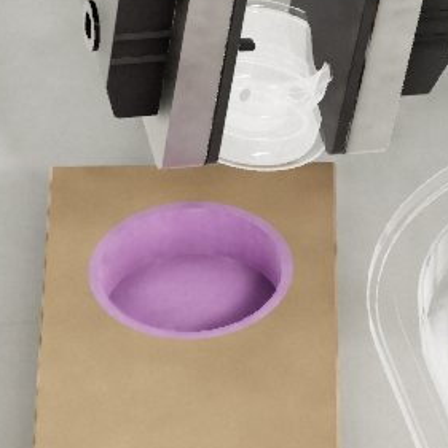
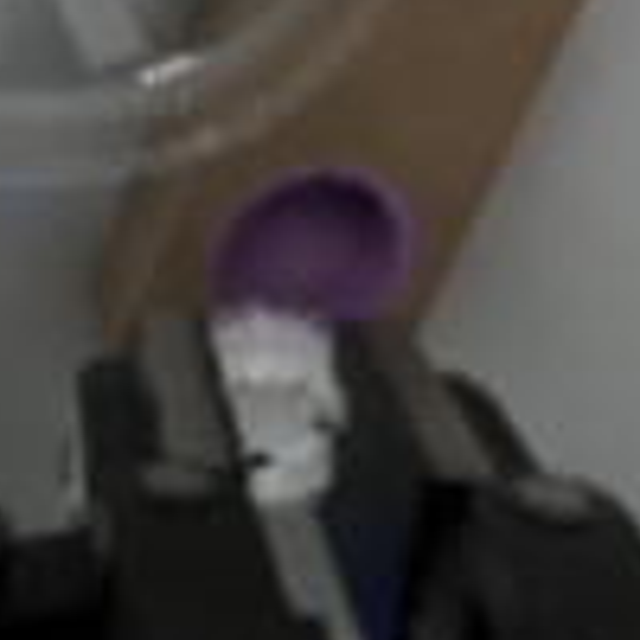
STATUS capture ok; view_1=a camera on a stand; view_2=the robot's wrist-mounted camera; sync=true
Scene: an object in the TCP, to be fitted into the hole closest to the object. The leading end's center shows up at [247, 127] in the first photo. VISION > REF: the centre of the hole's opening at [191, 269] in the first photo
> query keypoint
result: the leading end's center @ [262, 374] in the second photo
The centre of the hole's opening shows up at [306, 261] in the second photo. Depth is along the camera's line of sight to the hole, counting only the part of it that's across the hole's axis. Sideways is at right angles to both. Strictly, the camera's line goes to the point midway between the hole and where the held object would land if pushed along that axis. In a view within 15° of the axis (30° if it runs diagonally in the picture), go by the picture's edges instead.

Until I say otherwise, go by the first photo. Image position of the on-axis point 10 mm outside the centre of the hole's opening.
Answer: [187, 205]

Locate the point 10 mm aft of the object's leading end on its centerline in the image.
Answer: [262, 55]

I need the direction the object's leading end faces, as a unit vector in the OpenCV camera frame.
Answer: [-0.18, 0.81, 0.56]

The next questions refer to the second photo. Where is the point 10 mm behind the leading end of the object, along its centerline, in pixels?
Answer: [266, 432]

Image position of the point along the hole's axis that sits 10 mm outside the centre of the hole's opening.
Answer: [332, 305]

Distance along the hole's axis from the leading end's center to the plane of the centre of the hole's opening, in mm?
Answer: 15.6 mm

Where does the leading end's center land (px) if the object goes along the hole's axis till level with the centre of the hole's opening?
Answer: [226, 301]

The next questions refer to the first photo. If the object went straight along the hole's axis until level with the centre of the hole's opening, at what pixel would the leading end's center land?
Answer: [251, 228]

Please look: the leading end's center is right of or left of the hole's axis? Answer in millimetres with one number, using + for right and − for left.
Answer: 7.3

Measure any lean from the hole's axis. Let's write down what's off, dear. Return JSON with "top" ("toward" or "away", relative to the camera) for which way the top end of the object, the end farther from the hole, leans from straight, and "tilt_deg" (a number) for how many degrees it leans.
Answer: {"top": "away", "tilt_deg": 6.2}

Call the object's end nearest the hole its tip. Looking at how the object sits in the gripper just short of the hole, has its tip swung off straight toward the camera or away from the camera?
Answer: Its tip has swung 6.2° toward the camera.

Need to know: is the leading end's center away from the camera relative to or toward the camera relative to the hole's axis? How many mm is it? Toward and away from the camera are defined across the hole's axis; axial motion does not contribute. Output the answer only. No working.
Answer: away, 6.7 mm

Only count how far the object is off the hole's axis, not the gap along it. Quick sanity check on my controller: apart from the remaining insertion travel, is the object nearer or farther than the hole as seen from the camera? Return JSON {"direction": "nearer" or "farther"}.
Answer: {"direction": "farther"}

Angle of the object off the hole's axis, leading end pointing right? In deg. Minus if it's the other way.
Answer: -11.1

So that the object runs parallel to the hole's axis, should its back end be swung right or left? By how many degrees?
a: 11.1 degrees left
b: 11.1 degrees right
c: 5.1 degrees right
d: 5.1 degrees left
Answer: a
